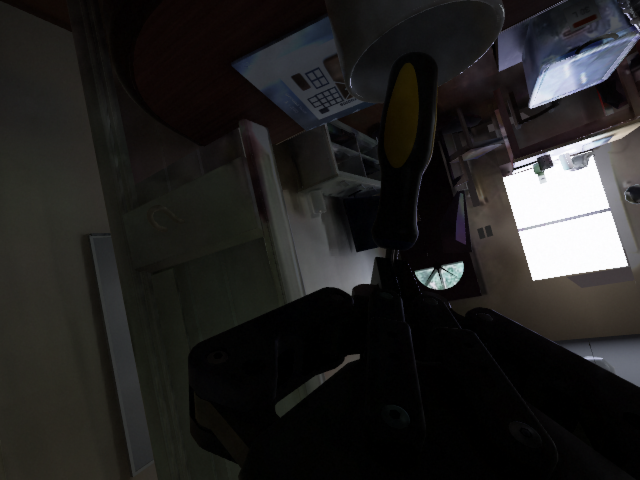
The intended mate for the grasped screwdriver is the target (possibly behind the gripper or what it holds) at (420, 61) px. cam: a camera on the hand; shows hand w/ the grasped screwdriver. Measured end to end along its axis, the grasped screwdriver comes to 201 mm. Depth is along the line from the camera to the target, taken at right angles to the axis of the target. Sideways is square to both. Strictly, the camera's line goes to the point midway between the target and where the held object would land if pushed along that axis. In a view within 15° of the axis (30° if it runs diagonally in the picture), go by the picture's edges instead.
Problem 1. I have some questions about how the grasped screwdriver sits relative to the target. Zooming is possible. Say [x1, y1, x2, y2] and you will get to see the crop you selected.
[260, 0, 580, 320]
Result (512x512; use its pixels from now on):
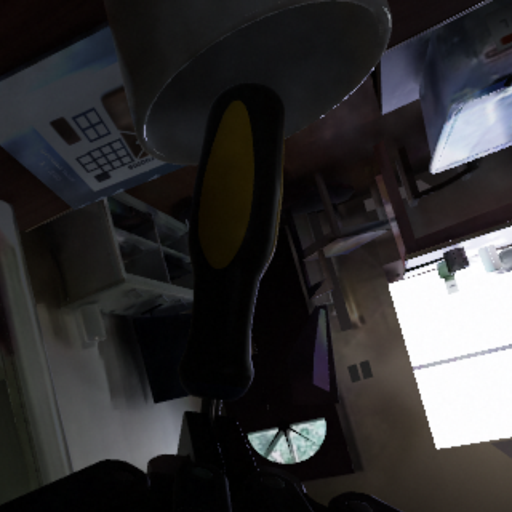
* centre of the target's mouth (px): [256, 98]
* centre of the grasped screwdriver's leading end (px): [248, 94]
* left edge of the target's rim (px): [151, 147]
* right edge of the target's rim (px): [381, 39]
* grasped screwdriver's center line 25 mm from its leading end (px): [238, 170]
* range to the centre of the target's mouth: 20.8 cm
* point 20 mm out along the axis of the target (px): [272, 153]
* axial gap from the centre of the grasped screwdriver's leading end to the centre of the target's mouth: 2.2 mm
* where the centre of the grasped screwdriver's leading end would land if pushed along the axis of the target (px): [246, 88]
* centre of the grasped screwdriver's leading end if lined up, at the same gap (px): [258, 104]

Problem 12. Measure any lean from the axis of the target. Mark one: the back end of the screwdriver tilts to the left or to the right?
left

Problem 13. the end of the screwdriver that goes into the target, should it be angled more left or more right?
left

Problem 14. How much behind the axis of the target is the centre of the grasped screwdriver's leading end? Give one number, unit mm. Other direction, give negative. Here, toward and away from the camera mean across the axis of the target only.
-8.9

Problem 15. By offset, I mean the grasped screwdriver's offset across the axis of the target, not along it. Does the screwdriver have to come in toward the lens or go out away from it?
out
